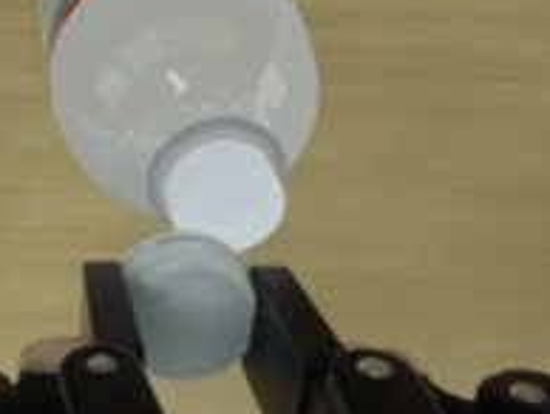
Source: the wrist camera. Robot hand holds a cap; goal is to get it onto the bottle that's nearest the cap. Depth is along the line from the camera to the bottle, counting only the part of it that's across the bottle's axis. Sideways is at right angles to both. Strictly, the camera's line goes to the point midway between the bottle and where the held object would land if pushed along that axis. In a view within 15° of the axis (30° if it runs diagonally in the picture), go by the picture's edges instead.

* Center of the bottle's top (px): (228, 211)
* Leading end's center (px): (178, 292)
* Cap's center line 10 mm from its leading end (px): (186, 320)
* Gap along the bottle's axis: 8.8 mm
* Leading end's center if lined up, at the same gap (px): (239, 240)
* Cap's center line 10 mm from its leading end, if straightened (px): (188, 329)
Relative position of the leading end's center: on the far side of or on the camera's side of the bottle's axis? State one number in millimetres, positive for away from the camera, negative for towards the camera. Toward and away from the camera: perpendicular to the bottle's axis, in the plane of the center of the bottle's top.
8.8
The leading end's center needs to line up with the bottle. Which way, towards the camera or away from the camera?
Towards
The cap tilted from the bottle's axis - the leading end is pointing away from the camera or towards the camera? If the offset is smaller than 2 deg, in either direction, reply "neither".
Away
